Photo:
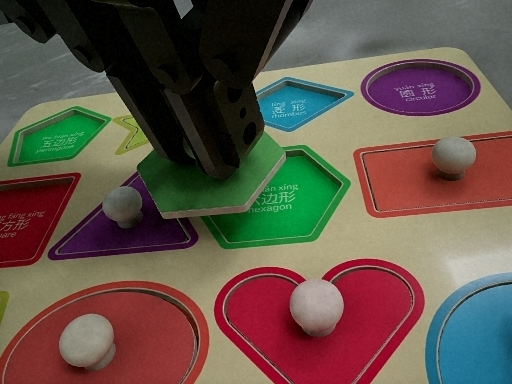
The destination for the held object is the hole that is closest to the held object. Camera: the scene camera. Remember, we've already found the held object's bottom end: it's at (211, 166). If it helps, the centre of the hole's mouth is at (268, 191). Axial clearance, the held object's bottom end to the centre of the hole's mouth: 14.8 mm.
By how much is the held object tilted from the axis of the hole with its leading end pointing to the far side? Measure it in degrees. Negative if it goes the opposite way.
4

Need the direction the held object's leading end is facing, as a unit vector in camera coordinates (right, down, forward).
[0.15, 0.69, 0.71]

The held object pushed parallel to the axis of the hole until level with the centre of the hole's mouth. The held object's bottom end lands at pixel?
(220, 198)

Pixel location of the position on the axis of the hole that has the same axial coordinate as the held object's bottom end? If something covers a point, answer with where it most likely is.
(262, 158)
